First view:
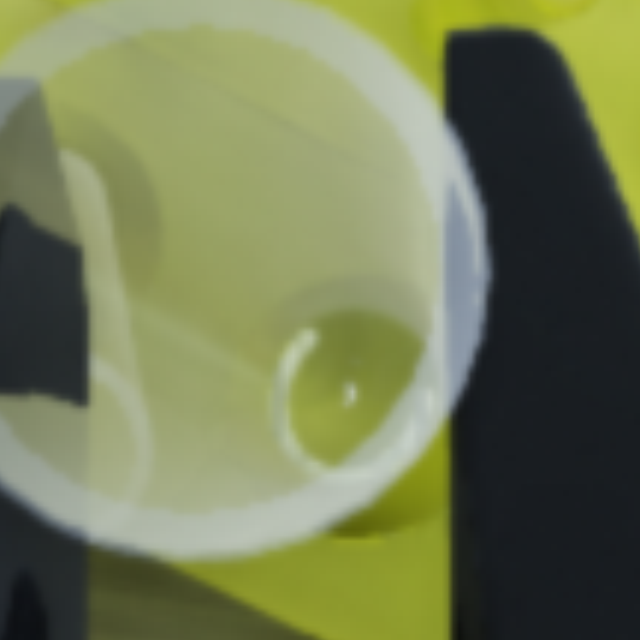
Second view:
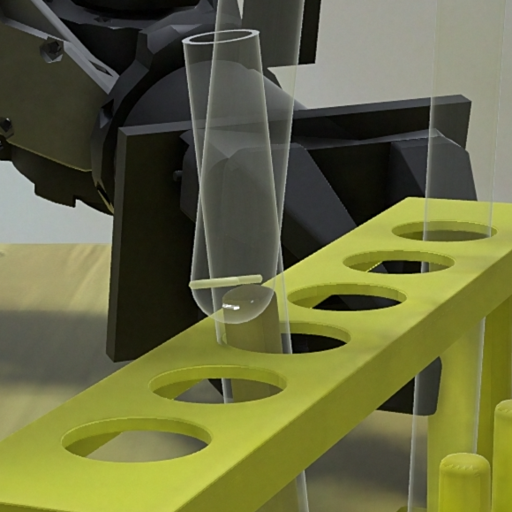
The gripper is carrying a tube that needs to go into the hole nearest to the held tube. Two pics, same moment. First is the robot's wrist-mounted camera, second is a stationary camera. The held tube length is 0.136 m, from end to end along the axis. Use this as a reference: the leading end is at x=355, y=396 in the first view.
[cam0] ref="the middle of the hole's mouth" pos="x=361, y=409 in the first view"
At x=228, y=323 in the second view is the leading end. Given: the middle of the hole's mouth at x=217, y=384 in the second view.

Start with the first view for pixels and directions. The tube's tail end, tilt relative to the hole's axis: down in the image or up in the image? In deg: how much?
up, 7°

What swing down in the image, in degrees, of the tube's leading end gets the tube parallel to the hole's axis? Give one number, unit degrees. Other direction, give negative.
-7

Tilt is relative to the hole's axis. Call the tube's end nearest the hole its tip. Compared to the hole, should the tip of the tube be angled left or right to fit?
Left.

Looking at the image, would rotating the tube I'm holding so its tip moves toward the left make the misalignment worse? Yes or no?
No

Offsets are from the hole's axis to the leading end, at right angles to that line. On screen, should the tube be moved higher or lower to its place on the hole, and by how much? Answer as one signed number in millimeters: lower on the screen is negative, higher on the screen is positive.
-2.0 mm

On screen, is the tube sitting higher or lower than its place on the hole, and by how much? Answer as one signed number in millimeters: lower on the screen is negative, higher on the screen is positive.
+2.0 mm
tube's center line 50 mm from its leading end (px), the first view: x=330, y=377
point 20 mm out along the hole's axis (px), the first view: x=391, y=434
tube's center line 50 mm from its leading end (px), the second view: x=259, y=20
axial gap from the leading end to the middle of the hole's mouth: 10.0 mm
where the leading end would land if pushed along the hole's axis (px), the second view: x=229, y=381
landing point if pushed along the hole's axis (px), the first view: x=341, y=386

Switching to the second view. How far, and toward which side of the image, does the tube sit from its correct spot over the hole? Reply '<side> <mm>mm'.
right 1.9mm

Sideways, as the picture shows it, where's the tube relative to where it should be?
Too far right
